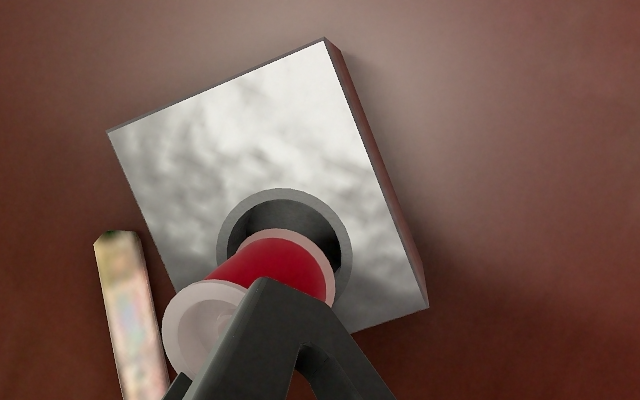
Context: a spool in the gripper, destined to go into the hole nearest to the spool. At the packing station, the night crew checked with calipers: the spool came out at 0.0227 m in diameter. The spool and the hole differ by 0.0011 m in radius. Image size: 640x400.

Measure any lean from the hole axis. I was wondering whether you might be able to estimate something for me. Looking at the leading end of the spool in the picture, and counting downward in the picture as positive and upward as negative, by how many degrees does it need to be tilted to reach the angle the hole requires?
+7°

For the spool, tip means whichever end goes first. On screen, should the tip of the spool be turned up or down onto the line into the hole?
down

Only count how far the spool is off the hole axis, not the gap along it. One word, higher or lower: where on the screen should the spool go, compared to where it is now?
higher

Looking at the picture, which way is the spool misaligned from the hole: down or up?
Down

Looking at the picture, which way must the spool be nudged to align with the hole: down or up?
Up

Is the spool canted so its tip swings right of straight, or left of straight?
Right

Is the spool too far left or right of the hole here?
right

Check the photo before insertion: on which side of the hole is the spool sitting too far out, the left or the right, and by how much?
The right, 1.0 mm

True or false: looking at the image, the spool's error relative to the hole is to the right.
True
